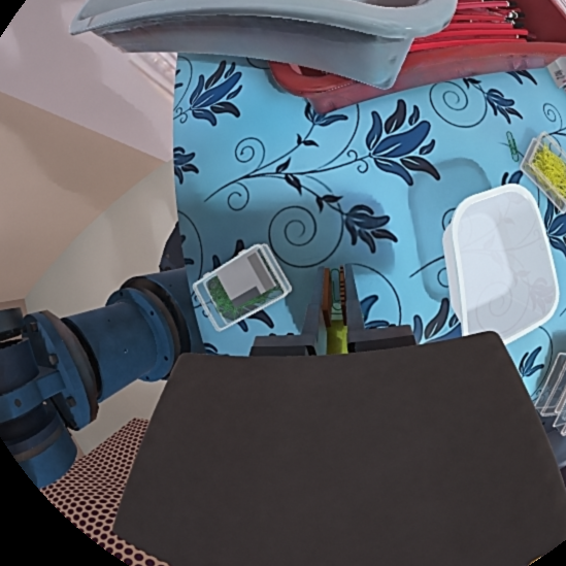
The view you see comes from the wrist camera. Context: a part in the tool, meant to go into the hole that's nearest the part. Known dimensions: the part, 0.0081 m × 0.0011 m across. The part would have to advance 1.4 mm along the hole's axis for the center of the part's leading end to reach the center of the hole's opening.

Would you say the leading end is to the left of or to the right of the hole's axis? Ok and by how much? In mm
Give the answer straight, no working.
1.7 mm right
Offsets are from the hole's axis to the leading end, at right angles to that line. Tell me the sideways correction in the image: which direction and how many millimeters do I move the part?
Left, 1.7 mm
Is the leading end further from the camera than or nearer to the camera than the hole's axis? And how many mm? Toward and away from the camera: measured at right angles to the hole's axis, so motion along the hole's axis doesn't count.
Unclear from this view: probably between 0.0 mm and 11.0 mm further. A closer look or another angle would help.
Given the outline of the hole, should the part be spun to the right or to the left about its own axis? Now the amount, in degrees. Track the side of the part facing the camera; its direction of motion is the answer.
Unclear from this view: probably between 23 deg left and 16 deg right. I'd look again from closer, or from another side.
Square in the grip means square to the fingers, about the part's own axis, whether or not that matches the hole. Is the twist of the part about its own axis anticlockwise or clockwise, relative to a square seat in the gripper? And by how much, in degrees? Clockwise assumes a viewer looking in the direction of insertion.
Unclear from this view: probably between 13 deg clockwise and 26 deg anticlockwise. A closer look or another angle would help.
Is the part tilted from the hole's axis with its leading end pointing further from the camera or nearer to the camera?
further
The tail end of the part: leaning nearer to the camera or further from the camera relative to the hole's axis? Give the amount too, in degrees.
8 deg nearer
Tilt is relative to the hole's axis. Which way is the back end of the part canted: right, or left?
It's canted left.
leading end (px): [338, 310]
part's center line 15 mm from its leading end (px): [336, 289]
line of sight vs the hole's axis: 74 deg
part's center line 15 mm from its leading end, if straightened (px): [338, 288]
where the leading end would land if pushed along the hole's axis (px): [338, 312]
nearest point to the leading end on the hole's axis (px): [335, 311]
